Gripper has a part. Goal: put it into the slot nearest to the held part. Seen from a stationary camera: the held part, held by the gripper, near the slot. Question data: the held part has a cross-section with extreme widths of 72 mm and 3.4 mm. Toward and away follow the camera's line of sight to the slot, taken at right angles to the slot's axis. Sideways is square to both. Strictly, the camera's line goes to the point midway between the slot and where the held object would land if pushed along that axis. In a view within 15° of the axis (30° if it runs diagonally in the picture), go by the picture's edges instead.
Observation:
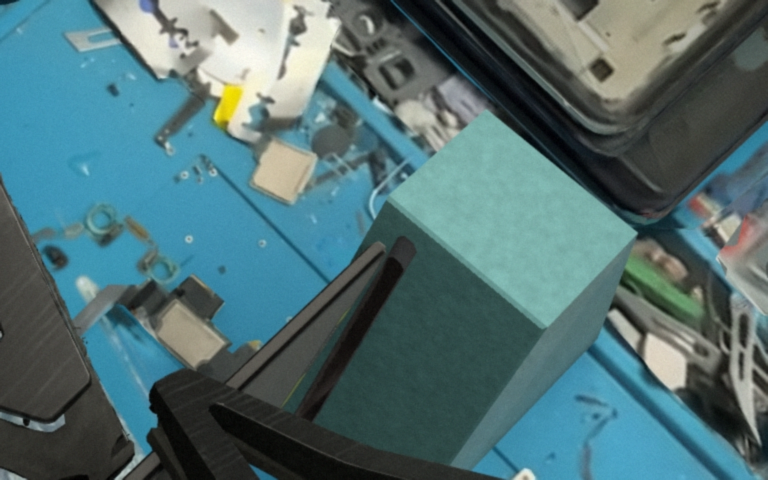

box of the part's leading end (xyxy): [250, 241, 390, 440]
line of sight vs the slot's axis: 51 degrees
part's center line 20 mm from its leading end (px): (278, 383)
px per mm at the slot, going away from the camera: 2.8
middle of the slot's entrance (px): (341, 354)
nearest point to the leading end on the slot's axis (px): (321, 373)
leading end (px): (317, 344)

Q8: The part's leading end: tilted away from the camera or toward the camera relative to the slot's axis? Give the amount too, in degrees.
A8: away, 15 degrees

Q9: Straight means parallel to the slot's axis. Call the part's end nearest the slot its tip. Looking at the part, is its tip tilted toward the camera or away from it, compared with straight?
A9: away

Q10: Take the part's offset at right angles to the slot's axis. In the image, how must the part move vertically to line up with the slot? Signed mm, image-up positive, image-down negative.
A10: -5.3 mm

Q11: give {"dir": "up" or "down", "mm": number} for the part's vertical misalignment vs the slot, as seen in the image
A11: {"dir": "up", "mm": 5.3}

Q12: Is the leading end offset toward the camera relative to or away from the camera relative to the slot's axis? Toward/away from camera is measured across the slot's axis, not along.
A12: toward

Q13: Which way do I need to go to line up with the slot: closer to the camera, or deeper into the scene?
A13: Deeper into the scene.
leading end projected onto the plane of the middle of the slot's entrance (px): (338, 325)
